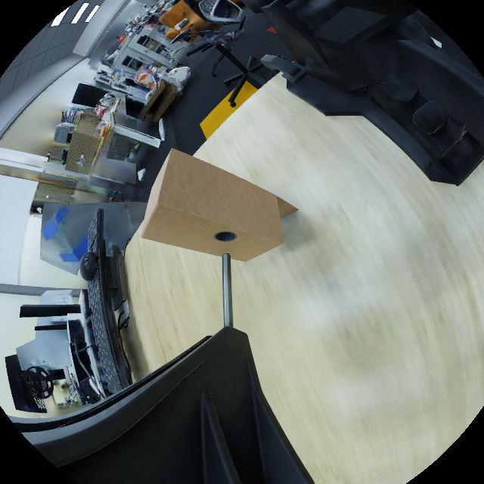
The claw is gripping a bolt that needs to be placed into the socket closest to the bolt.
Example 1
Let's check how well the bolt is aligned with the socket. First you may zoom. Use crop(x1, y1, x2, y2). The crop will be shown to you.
crop(160, 180, 290, 310)
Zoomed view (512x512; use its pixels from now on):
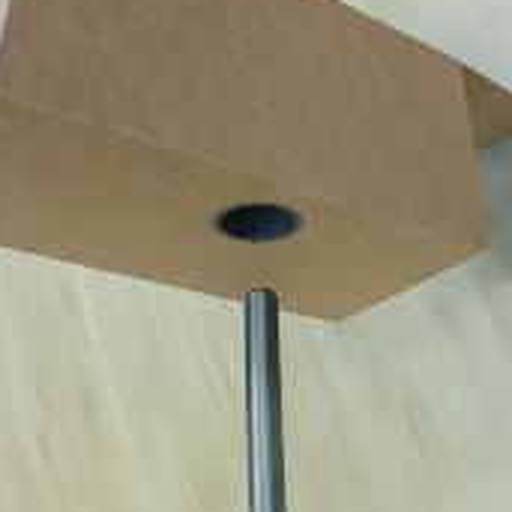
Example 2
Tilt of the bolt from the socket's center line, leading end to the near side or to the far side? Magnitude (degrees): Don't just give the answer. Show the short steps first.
If it were straight, the bolt would be seen about 68° from end-on
It's seen about 67° from end-on
Its rear end leans 68 - 67 = 1° to the near side, so its leading end points to the far side
=> far side, 1 degree
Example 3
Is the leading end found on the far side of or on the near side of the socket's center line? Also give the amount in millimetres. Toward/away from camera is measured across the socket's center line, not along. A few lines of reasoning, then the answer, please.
Leading end at (260, 292), socket at (257, 223)
Gap along the axis ≈ 11.3 mm
Pushed straight in, it lands at (260, 212)
Its miss has a component of 11.1 px to the near side
Scale that way ≈ 3.49 px/mm
Offset = 11.1 / 3.49 = 3.2 mm
=> near side, 3.2 mm
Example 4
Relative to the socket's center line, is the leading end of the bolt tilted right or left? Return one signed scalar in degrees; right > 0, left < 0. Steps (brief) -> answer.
Leading end at (260, 292)
20 mm back along its center line: (265, 451)
If it were straight, that would be at (263, 452)
The difference has a component of 1.9 px right
At about 8.7 px/mm, that's 1.9 / 8.7 = 0.2 mm
Its rear end leans asin(0.2 / 20) = 1° that way, so its leading end points left
=> -1
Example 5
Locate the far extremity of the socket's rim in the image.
(258, 240)
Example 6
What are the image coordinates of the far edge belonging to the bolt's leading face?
(260, 299)
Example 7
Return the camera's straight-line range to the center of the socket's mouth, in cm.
10.6 cm
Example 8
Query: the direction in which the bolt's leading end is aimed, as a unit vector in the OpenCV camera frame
[-0.05, -0.90, 0.44]
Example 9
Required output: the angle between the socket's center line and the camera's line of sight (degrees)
63 degrees
